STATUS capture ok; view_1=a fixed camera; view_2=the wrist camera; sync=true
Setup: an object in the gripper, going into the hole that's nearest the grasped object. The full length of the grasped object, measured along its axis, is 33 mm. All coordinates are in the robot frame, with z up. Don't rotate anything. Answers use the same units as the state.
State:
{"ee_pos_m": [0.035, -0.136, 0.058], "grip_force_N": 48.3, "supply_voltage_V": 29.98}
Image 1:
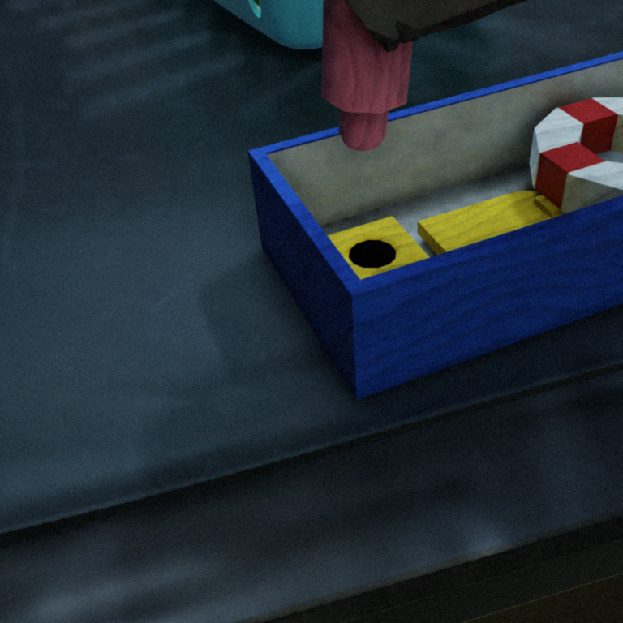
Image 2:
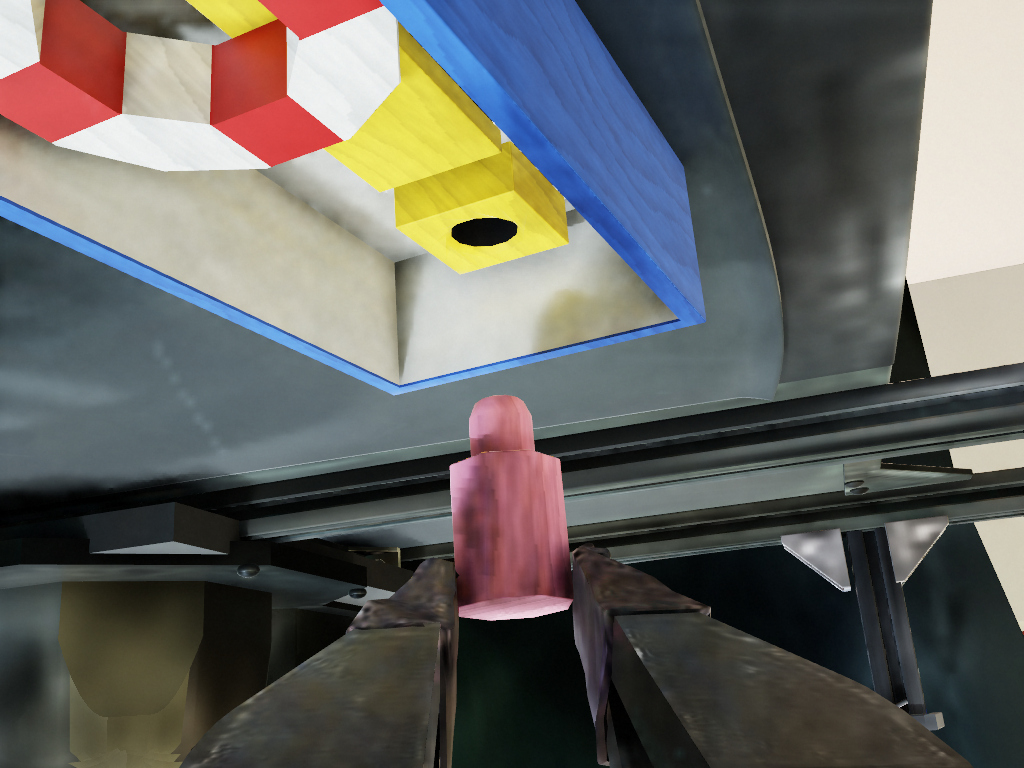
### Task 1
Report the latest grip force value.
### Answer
48.3 N

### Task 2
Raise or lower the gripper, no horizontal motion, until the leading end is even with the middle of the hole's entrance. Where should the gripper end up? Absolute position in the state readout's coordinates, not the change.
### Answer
[0.035, -0.136, 0.029]
